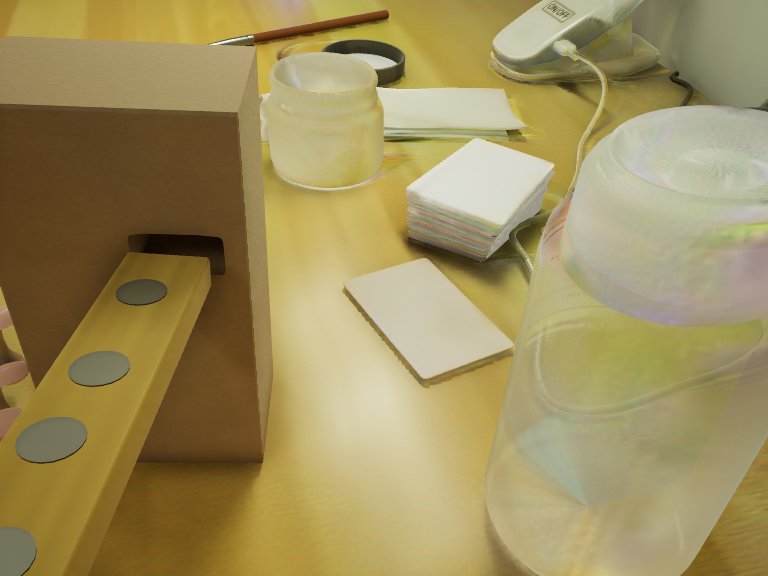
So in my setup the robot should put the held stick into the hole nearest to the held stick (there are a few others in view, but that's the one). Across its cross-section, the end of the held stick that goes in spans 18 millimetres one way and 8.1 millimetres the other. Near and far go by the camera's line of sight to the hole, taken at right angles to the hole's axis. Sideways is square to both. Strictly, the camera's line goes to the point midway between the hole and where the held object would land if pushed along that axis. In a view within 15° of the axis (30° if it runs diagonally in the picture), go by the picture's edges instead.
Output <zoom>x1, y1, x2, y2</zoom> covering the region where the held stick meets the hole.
<zoom>0, 190, 380, 570</zoom>
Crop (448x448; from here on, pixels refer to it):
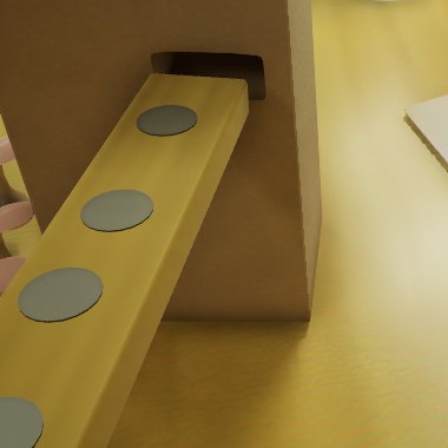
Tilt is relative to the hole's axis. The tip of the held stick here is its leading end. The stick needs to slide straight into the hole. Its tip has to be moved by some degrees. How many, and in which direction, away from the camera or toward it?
6 degrees, toward the camera.
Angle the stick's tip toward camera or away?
toward
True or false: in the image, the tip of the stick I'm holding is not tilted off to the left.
True
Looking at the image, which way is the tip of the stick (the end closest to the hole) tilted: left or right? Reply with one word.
right
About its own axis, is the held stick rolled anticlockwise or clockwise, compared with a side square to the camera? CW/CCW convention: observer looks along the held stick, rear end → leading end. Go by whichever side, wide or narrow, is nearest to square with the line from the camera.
Anticlockwise
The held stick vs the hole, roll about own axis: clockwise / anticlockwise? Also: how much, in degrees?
Clockwise, 1°
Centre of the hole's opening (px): (209, 76)
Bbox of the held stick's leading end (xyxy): [150, 71, 250, 114]
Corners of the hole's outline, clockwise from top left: (149, 50), (262, 53), (266, 100), (158, 97)
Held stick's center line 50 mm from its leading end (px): (104, 269)
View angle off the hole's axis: 38°
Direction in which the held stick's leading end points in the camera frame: [0.01, -0.50, 0.86]
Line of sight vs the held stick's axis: 33°
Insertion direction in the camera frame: [-0.04, -0.62, 0.78]
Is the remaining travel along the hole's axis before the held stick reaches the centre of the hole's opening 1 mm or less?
No
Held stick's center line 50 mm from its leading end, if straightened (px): (132, 305)
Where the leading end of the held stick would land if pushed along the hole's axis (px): (206, 74)
